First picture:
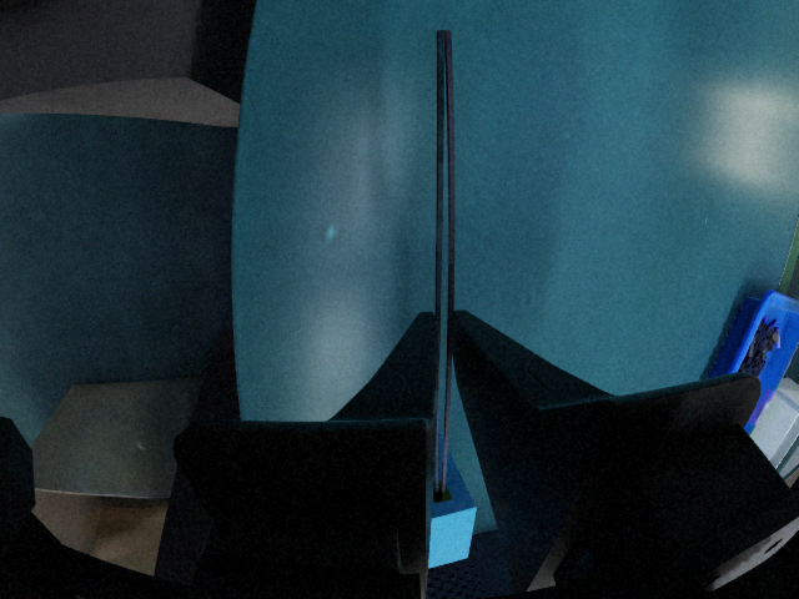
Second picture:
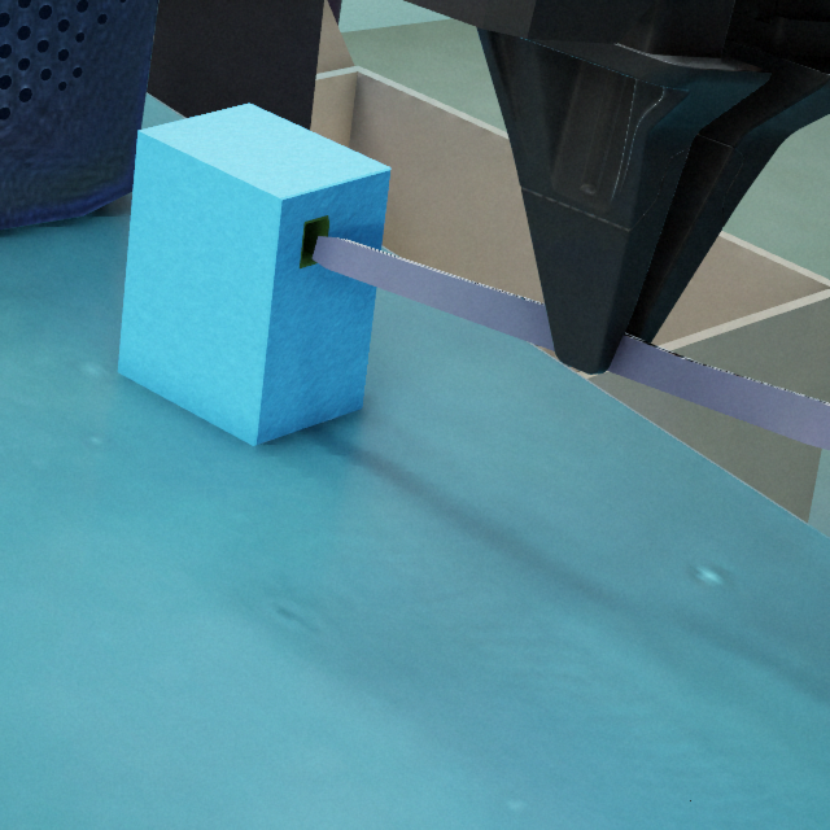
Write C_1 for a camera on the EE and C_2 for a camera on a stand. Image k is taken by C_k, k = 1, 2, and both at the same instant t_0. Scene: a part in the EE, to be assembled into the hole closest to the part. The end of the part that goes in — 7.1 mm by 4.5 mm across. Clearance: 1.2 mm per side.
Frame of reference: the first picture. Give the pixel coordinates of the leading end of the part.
(439, 486)
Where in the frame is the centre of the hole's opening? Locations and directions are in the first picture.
(438, 491)
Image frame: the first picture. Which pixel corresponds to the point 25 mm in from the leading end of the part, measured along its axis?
(441, 449)
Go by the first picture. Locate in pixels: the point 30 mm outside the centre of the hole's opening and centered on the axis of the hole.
(440, 441)
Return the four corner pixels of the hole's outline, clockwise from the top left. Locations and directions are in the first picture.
(427, 485), (443, 481), (450, 498), (434, 502)
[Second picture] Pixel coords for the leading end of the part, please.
(321, 248)
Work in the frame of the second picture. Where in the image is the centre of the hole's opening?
(314, 241)
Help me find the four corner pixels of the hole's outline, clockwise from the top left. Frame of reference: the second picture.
(305, 224), (328, 217), (324, 258), (301, 265)
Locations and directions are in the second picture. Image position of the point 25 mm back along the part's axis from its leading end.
(407, 279)
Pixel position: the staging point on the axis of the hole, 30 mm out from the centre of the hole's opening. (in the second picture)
(416, 290)
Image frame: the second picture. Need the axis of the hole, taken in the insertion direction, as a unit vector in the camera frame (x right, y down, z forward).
[-0.72, -0.37, 0.58]
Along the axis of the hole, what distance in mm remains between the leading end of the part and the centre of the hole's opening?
2.5 mm
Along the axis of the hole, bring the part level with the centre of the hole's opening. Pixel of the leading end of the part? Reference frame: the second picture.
(312, 244)
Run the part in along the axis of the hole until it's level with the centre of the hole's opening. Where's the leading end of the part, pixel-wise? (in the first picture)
(439, 490)
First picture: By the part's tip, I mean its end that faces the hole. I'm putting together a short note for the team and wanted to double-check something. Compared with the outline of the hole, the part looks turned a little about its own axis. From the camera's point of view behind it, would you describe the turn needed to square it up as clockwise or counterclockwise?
Counterclockwise
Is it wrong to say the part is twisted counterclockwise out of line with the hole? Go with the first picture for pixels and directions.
Yes
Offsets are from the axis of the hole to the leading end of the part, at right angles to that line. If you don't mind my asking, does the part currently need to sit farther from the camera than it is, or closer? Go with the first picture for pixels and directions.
closer
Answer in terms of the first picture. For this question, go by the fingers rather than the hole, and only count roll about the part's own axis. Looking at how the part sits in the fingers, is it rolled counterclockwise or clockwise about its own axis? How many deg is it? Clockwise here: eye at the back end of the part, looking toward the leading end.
8° clockwise
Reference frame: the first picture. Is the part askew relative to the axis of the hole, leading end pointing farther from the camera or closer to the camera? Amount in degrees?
5° farther
